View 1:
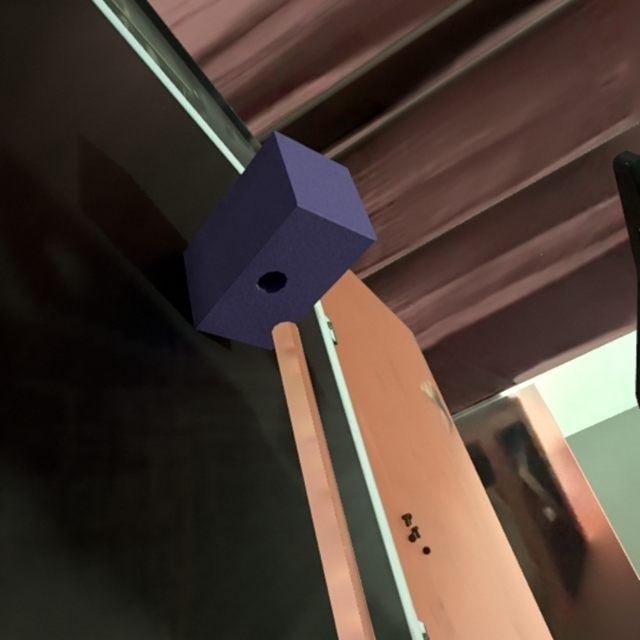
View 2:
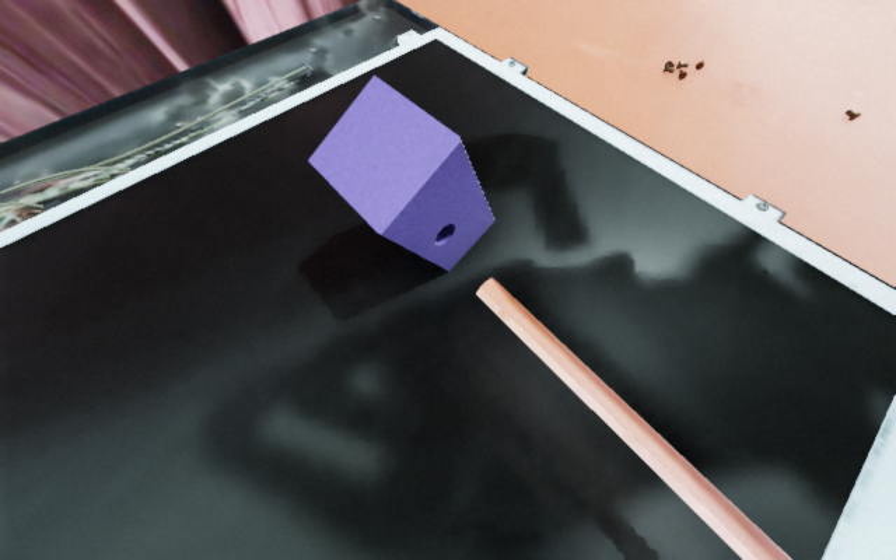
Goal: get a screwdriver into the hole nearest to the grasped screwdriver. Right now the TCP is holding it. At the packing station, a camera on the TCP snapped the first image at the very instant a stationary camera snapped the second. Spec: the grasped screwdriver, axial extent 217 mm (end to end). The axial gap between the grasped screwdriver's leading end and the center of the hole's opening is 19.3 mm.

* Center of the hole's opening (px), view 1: [272, 282]
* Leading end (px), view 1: [284, 329]
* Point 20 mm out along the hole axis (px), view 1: [287, 342]
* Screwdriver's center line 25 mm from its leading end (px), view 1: [307, 418]
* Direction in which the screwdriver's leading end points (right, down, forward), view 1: [-0.23, -0.73, 0.64]
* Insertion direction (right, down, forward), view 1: [-0.23, -0.75, 0.62]
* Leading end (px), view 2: [484, 285]
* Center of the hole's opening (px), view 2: [445, 235]
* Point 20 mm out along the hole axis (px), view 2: [495, 281]
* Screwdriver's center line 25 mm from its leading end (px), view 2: [561, 361]
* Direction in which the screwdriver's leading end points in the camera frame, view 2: [-0.66, -0.68, 0.34]
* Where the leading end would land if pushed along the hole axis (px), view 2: [435, 239]
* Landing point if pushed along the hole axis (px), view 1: [269, 271]
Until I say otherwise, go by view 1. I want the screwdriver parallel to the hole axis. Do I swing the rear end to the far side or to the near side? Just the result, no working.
Far side
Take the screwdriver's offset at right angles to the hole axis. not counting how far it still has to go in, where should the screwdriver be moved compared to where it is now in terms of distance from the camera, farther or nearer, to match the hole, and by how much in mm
farther, 4.1 mm
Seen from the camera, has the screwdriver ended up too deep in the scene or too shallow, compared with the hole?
Too shallow
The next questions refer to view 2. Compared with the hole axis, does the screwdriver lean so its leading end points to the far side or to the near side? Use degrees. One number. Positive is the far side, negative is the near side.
1
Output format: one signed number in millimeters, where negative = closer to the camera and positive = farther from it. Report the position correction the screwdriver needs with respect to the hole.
2.9
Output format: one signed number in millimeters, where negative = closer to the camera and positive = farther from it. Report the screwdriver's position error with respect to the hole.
-2.9
